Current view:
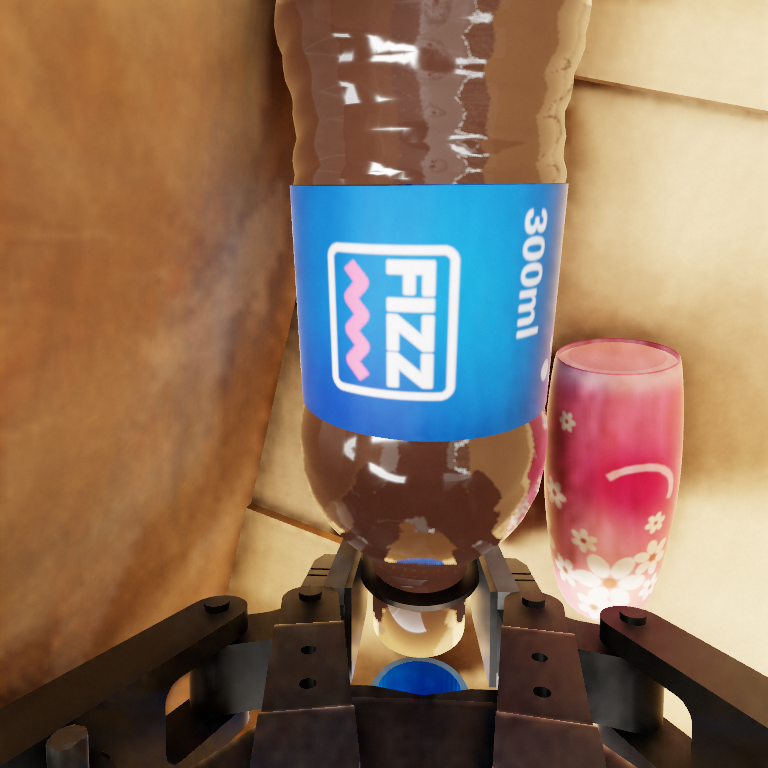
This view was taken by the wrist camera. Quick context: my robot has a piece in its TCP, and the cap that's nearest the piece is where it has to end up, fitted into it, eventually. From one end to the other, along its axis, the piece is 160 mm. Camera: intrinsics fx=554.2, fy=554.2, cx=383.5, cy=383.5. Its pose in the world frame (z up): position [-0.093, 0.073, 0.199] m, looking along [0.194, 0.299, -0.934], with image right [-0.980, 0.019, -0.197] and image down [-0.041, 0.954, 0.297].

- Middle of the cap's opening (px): (419, 695)
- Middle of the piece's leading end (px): (418, 621)
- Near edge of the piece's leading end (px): (418, 657)
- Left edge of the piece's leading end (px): (373, 619)
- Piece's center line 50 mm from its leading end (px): (421, 460)
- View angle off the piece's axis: 47°
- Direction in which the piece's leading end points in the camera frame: [0.01, 0.94, 0.35]
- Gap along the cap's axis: 29 mm
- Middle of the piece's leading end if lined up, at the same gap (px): (419, 615)
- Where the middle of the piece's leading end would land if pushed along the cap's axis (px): (418, 701)
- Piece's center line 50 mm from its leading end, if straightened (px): (418, 456)
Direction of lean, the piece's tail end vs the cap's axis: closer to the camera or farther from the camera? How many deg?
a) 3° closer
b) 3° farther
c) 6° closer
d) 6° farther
a
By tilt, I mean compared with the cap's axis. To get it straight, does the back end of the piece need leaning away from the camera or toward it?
Away from the camera
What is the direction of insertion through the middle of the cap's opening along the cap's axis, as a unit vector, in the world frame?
[0.00, 1.00, 0.00]
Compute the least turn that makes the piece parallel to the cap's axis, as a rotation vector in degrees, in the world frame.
[3, 0, 1]
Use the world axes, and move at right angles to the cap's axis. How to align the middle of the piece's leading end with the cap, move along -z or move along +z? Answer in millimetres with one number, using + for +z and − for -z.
-2
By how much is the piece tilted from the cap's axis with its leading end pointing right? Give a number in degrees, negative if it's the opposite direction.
-1
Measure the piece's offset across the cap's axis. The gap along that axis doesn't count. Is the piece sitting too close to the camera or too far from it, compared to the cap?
Too close
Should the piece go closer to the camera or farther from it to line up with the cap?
Farther
